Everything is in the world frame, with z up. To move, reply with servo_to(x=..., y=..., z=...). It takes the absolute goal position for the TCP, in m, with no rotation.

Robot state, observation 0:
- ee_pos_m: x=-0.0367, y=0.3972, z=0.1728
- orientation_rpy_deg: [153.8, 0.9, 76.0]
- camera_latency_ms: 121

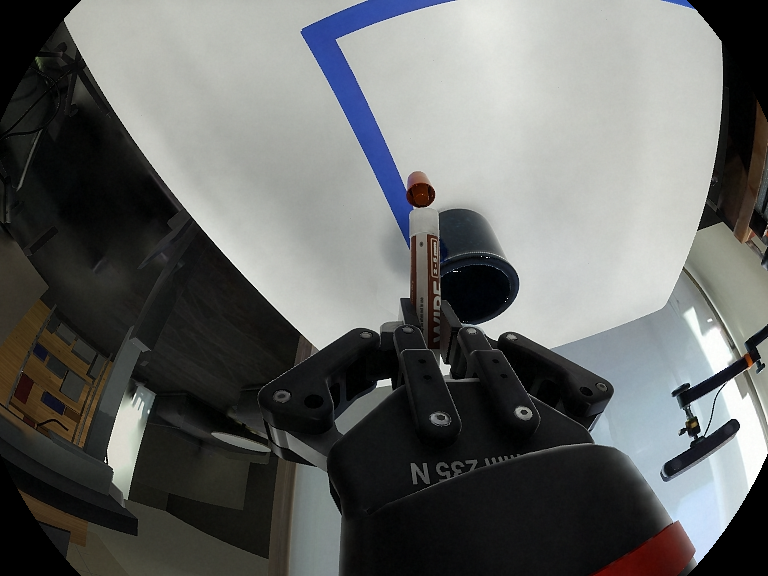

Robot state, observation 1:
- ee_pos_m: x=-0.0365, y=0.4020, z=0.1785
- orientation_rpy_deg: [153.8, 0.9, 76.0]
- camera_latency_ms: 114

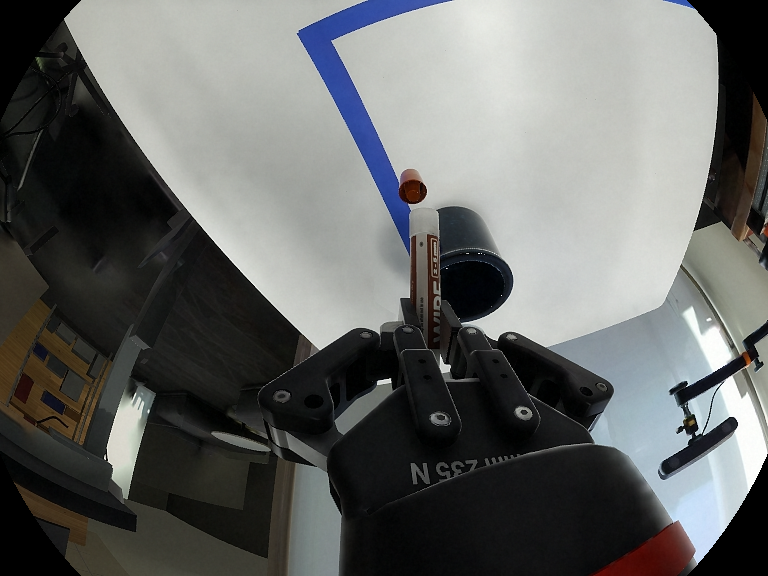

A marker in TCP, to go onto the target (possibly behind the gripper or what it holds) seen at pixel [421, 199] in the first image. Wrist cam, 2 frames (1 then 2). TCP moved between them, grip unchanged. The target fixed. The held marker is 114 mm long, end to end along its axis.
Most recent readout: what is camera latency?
114 ms

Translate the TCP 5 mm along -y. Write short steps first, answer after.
Now at x=-0.0365, y=0.4020, z=0.1785
Move by x=0.0000, y=-0.0050, z=0.0000
x: -0.0365 + 0.0000 = -0.0365
y: 0.4020 - 0.0050 = 0.3970
z: 0.1785 + 0.0000 = 0.1785
Final answer: servo_to(x=-0.0365, y=0.3970, z=0.1785)
